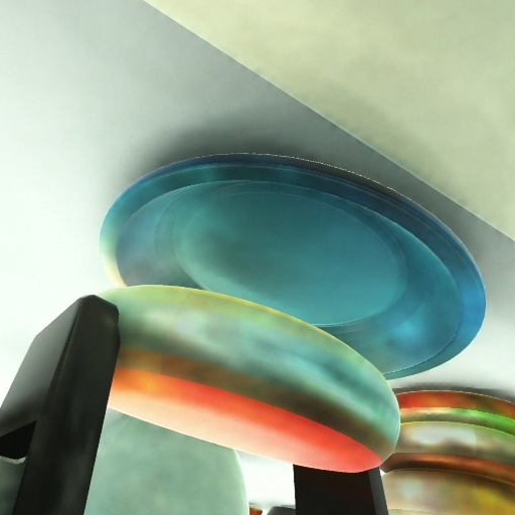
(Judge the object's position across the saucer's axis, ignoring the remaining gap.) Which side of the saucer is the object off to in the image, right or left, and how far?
Left, 7.4 mm
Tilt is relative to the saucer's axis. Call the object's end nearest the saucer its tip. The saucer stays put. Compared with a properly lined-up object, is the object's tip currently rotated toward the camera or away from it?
The tip is rotated 8° toward the camera.
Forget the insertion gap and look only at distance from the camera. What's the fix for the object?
Move it away from the camera.
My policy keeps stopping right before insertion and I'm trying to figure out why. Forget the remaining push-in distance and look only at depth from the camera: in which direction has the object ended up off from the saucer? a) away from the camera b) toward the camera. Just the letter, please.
b
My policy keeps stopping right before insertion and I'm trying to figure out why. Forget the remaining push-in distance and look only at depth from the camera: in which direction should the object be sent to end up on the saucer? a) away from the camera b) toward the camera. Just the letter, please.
a
